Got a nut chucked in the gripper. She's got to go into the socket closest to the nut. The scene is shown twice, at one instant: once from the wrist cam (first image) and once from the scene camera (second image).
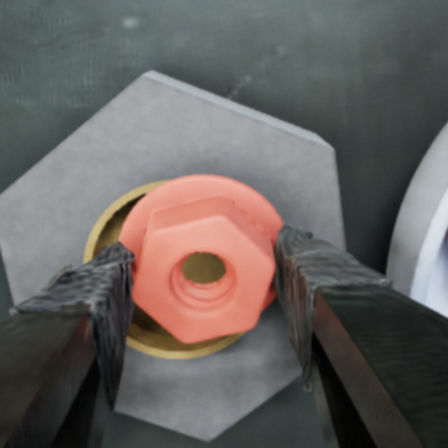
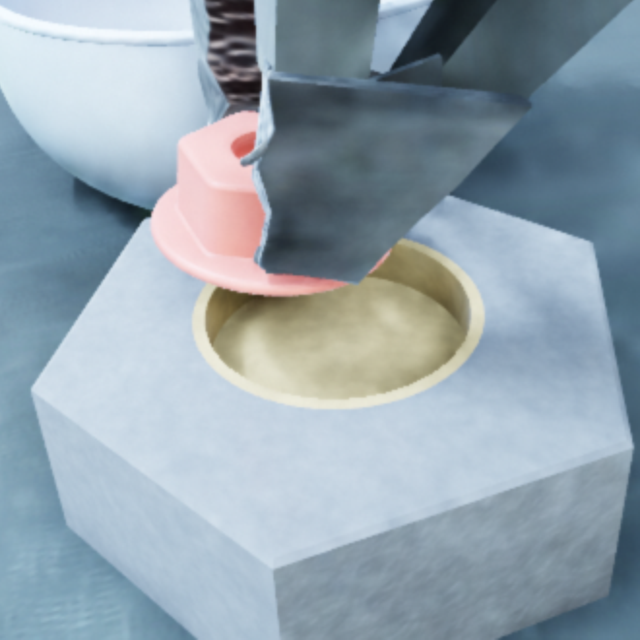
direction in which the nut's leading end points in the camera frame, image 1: [-0.01, -0.36, 0.93]
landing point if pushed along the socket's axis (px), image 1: (204, 239)
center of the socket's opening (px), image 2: (336, 306)
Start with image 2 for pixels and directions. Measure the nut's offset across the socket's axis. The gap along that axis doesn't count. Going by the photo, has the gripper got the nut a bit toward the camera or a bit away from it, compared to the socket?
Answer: A bit away from the camera, 5 mm.
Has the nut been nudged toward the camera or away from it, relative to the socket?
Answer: Away from it
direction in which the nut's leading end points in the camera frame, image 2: [-0.06, 0.89, 0.45]
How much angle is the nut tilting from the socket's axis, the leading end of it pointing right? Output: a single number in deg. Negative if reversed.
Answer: -7
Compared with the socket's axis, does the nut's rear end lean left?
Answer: no
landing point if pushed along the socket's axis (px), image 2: (278, 290)
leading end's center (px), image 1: (203, 254)
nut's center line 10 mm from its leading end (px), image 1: (203, 276)
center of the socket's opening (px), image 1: (177, 272)
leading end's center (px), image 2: (272, 228)
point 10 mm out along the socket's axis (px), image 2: (333, 248)
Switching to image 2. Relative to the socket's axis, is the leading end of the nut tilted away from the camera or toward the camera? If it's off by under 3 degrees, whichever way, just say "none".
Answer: none
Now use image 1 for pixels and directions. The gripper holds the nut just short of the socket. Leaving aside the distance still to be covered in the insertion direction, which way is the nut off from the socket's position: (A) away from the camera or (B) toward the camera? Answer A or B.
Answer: B
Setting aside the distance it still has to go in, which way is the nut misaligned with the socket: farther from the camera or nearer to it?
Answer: Nearer
